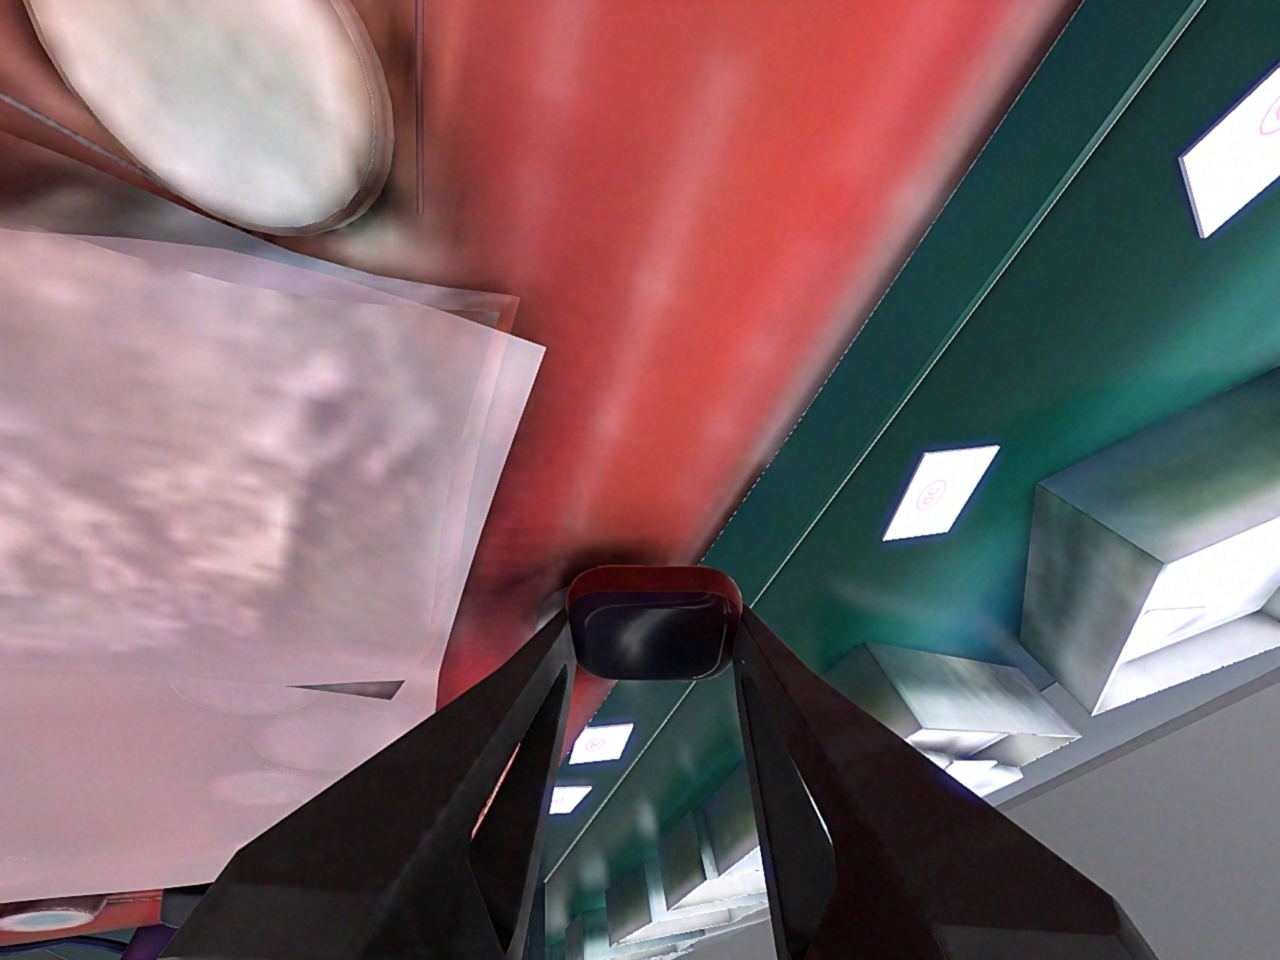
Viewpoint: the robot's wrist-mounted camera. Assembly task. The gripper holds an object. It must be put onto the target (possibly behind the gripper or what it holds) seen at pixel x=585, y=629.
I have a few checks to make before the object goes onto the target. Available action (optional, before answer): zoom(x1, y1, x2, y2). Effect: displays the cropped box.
zoom(420, 370, 830, 780)
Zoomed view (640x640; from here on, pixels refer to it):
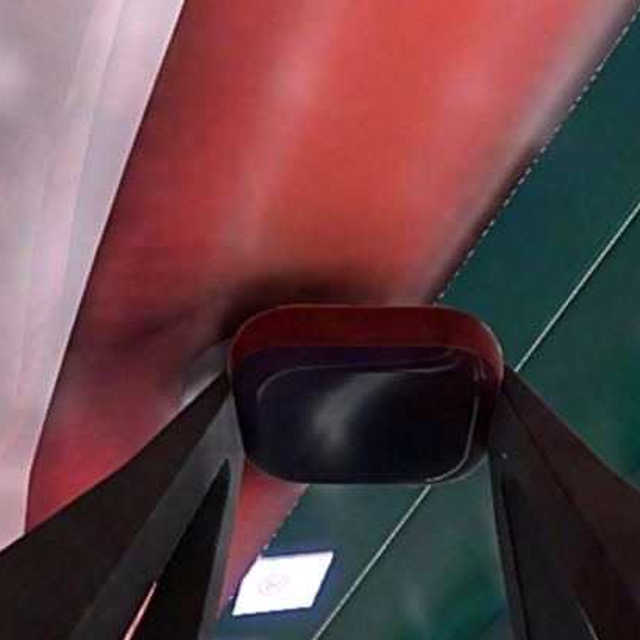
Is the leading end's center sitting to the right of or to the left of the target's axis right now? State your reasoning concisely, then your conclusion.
Leading end at (364, 369), target at (257, 405)
Gap along the axis ≈ 7.4 mm
Pushed straight on, it lands at (356, 336)
Its miss has a component of 107.7 px right
Scale that way ≈ 5.26 px/mm
Offset = 107.7 / 5.26 = 20.5 mm
Final answer: right
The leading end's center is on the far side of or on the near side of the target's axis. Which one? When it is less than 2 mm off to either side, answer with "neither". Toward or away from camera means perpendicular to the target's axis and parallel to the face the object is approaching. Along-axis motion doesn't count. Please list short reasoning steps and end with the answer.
Leading end at (364, 369), target at (257, 405)
Gap along the axis ≈ 7.4 mm
Pushed straight on, it lands at (356, 336)
Its miss has a component of 49.5 px to the near side
Scale that way ≈ 3.21 px/mm
Offset = 49.5 / 3.21 = 15.4 mm
Final answer: near side
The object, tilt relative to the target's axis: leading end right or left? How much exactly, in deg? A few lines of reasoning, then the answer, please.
Leading end at (364, 369)
10 mm back along its center line: (364, 420)
If it were straight, that would be at (376, 420)
The difference has a component of 12.0 px left
At about 6.07 px/mm, that's 12.0 / 6.07 = 2.0 mm
Its back end leans asin(2.0 / 10) = 12° that way, so its leading end points right
Final answer: right, 12°
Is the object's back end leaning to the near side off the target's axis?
yes
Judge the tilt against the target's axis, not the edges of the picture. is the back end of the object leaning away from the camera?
no
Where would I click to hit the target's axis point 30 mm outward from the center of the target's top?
(271, 569)
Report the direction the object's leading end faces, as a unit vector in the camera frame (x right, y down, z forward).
[0.02, -0.58, 0.81]
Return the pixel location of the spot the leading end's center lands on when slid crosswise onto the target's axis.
(260, 439)
